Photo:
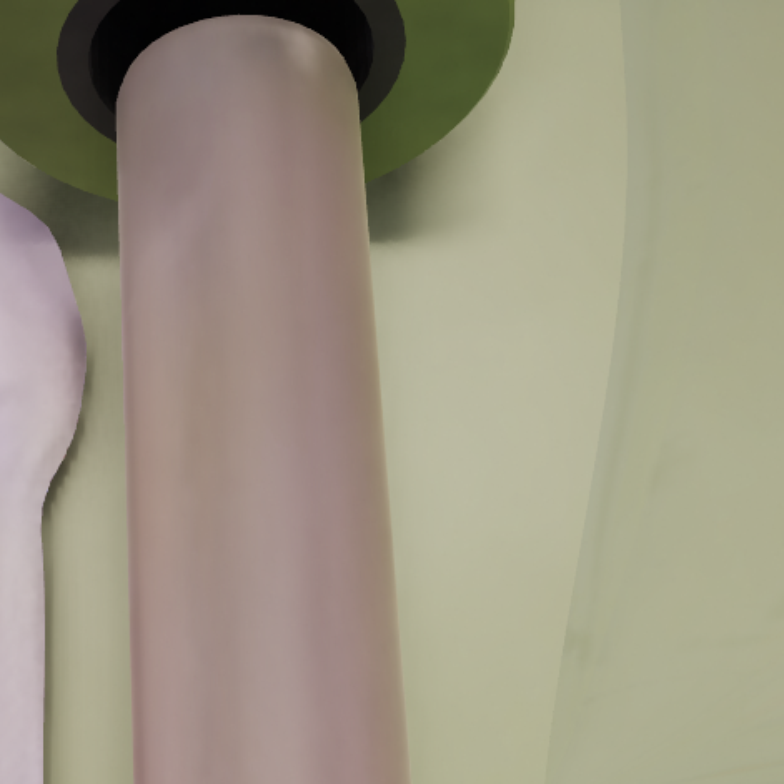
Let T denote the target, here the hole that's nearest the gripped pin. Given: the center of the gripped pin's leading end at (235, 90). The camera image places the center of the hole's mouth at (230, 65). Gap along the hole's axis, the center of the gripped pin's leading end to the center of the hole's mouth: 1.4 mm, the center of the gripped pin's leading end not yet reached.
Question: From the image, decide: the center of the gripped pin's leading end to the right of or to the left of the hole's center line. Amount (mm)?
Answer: 0 mm

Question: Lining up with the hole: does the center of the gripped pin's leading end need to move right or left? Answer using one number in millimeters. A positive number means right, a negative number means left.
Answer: 0

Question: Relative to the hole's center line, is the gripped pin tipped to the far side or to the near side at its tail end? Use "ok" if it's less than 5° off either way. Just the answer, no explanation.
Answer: ok

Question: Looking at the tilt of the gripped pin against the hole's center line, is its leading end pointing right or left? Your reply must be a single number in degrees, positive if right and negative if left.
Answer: 0

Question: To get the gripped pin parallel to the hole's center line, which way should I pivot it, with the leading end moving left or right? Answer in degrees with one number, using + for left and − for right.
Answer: 0

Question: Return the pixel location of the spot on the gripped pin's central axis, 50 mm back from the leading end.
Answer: (254, 463)

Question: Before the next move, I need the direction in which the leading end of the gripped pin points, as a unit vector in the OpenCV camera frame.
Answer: [-0.04, -0.97, 0.25]

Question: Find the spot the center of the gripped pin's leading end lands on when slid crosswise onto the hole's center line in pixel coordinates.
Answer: (231, 75)

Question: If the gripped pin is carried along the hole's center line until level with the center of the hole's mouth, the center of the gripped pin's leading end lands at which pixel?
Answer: (235, 81)
